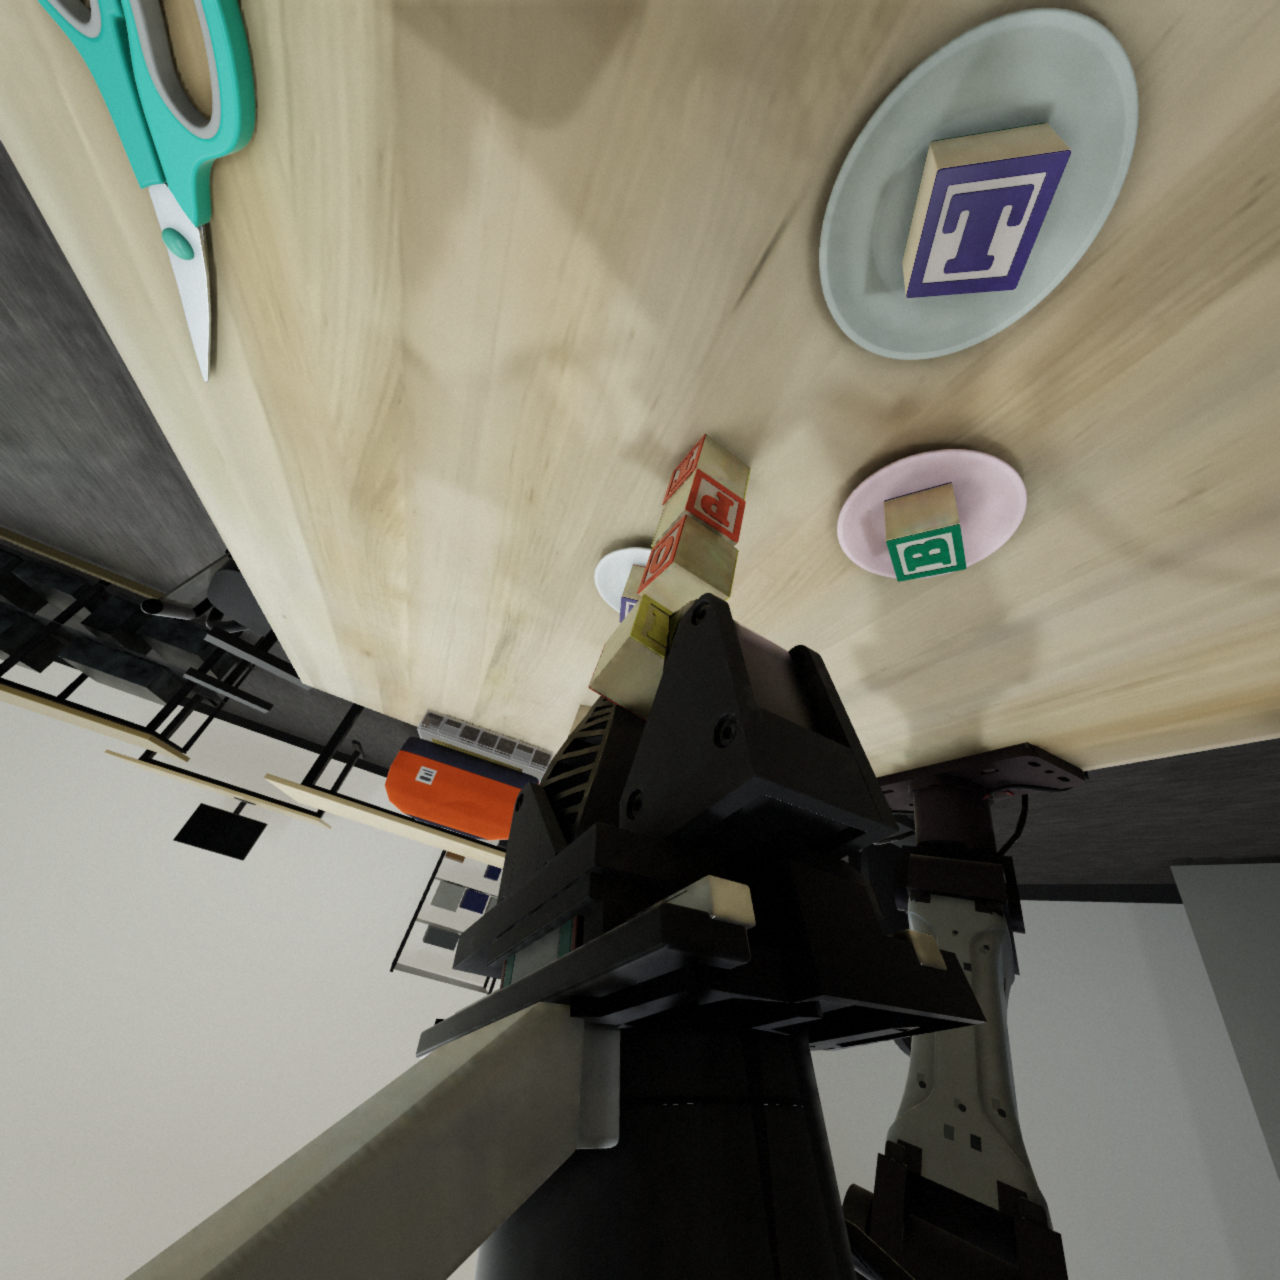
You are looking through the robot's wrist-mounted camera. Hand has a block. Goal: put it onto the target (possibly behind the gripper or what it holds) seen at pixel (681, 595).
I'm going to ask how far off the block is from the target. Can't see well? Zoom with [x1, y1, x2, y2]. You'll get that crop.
[520, 500, 790, 770]
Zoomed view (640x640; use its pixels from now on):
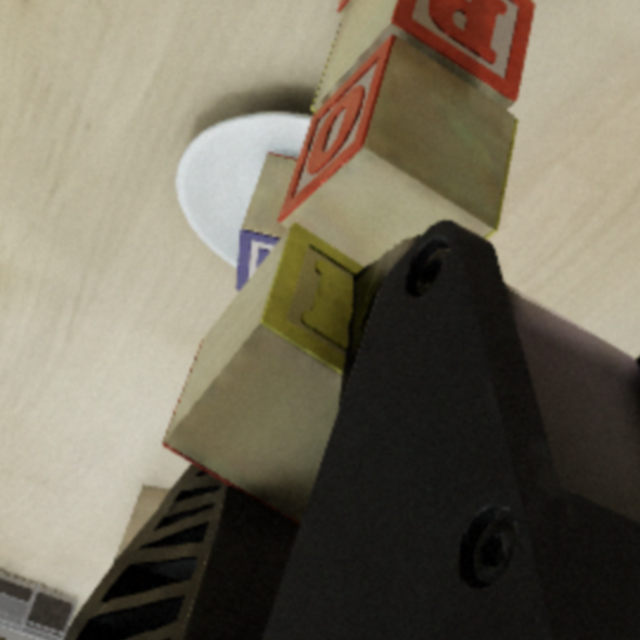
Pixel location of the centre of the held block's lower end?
(316, 327)
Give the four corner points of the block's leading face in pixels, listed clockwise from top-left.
(294, 220), (438, 314), (336, 422), (201, 339)
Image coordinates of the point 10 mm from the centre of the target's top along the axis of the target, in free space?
(372, 269)
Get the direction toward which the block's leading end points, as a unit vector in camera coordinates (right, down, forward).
[0.16, -0.56, 0.81]
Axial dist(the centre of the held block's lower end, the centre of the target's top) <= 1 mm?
no
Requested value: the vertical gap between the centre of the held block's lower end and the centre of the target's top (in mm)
25 mm
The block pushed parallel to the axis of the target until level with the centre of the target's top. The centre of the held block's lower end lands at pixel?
(348, 216)
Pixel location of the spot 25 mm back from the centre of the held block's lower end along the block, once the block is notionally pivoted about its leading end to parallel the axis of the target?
(280, 453)
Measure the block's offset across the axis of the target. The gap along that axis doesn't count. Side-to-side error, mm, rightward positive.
-7 mm
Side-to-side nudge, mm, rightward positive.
7 mm
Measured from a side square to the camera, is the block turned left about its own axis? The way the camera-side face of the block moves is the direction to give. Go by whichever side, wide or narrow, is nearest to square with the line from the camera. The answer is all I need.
no
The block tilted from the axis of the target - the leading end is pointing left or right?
left
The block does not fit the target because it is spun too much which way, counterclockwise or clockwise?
counterclockwise
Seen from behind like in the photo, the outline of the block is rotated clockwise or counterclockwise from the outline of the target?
counterclockwise
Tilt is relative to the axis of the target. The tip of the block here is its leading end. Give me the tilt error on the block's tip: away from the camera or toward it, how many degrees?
Away from the camera, 21.1°
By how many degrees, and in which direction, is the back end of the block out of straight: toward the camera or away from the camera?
21.1°, toward the camera
